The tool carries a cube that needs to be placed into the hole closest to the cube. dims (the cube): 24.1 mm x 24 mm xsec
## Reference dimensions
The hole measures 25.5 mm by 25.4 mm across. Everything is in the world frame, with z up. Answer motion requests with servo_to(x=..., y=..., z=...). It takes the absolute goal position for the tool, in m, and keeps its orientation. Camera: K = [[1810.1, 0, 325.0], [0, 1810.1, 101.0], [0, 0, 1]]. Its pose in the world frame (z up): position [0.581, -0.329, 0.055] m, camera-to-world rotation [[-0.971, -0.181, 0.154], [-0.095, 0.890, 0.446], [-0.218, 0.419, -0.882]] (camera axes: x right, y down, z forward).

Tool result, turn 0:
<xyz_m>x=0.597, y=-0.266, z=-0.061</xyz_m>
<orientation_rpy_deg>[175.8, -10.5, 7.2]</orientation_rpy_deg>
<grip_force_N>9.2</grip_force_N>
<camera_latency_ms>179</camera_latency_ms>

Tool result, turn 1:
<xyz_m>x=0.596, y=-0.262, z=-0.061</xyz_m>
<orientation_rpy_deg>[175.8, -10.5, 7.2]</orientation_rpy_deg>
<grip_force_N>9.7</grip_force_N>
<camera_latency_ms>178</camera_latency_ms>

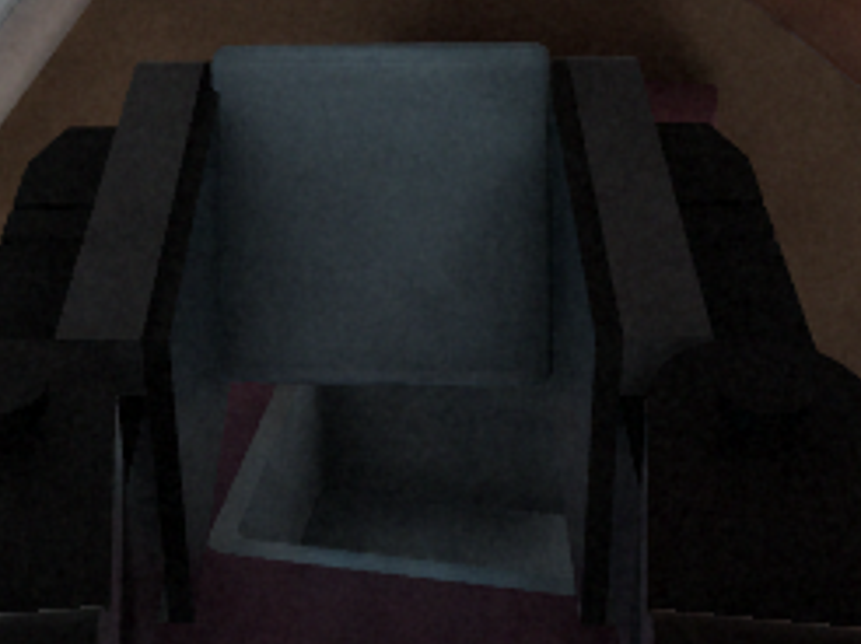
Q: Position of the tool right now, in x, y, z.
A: x=0.596, y=-0.262, z=-0.061

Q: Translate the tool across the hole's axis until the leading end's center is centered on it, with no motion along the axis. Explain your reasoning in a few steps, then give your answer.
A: Now at x=0.596, y=-0.262, z=-0.061
Move by x=-0.003, y=0.000, z=0.000
x: 0.596 - 0.003 = 0.593
y: -0.262 + 0.000 = -0.262
z: -0.061 + 0.000 = -0.061
Answer: servo_to(x=0.593, y=-0.262, z=-0.061)

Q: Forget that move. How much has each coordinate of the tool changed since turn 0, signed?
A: x=-0.001, y=0.004, z=0.000

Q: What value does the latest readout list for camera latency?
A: 178 ms
